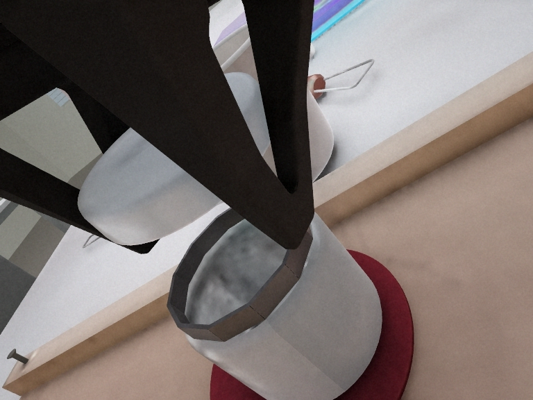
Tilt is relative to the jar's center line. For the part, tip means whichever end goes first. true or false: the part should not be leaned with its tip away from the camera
true
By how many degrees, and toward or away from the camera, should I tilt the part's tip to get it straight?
7.6 degrees, toward the camera.
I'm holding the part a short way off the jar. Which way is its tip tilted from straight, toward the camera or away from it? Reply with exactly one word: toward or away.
away
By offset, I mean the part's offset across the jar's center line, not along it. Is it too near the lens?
No
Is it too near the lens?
No
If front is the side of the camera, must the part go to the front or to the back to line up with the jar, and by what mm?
To the front, 3.7 mm.
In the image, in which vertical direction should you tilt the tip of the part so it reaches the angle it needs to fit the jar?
Up
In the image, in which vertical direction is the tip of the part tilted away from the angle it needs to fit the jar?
Down
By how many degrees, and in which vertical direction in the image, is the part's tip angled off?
4.1° down
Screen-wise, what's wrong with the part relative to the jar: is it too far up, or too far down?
It's too far up on the screen.
